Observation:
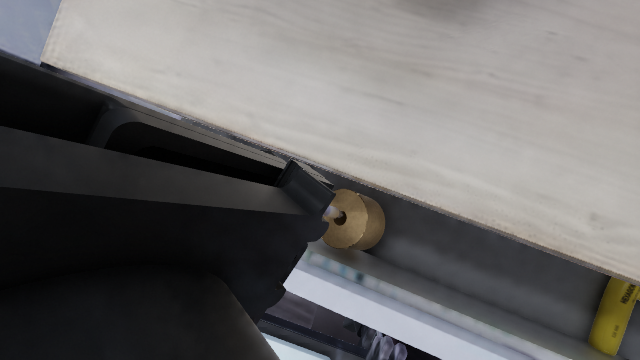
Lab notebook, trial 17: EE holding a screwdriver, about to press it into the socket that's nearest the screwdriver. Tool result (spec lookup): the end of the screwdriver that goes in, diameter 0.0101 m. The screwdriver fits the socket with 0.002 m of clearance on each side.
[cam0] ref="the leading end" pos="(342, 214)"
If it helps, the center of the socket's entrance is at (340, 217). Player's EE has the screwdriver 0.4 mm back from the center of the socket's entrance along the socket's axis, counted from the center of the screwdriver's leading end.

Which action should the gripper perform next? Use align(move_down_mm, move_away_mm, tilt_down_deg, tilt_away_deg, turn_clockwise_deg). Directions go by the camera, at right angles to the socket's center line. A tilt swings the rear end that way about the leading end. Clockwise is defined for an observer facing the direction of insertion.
align(3.2, 2.1, 0, 0, 0)
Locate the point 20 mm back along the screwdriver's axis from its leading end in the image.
(330, 211)
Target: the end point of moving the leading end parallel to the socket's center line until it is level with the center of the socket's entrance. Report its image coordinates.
(342, 215)
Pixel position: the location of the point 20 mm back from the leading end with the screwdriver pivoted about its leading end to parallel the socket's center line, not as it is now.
(330, 211)
